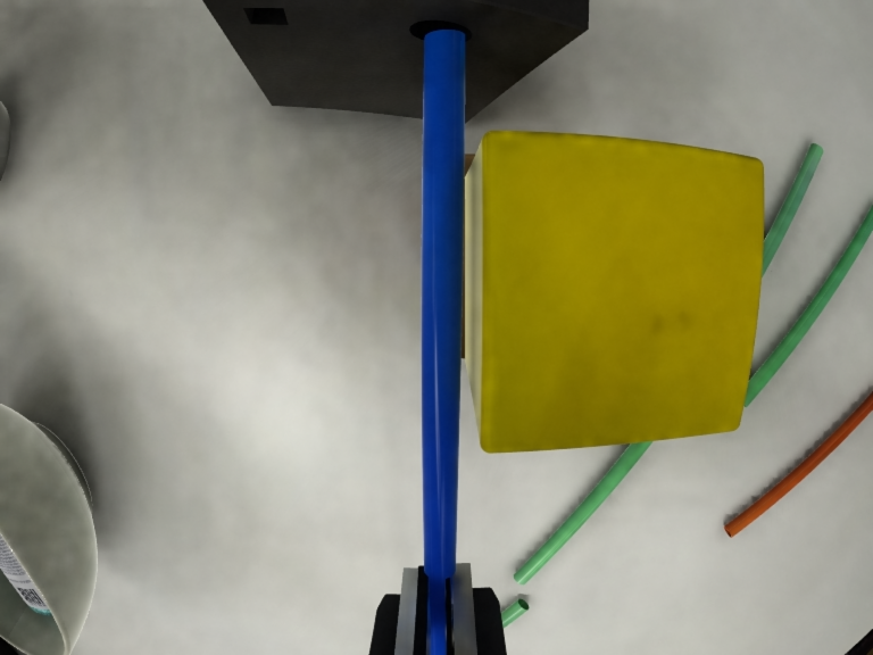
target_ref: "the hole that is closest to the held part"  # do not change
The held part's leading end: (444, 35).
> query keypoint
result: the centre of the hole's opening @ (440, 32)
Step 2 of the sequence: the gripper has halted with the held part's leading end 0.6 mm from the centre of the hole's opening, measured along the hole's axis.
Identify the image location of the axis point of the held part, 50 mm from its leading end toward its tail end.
(445, 279)
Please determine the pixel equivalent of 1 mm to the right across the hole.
5.0
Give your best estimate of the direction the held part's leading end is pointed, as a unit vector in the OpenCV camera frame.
[0.00, -0.97, -0.23]
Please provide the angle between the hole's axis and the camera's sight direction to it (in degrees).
65 deg
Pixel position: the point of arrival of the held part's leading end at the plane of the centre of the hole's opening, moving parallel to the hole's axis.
(445, 33)
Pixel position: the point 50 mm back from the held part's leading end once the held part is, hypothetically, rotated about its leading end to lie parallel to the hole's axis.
(417, 279)
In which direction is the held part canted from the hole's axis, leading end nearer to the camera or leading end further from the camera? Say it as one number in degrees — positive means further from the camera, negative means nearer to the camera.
-1
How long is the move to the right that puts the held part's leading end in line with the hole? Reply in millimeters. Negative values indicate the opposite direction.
-0.9
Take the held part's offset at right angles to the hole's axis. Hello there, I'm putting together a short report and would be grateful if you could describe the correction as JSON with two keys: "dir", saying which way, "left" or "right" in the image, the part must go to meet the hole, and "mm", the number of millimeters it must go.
{"dir": "left", "mm": 0.9}
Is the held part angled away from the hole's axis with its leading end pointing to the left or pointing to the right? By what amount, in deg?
Left, 6 deg
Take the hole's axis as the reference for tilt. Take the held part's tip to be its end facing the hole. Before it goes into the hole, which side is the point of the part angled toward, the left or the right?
It's angled toward the left.
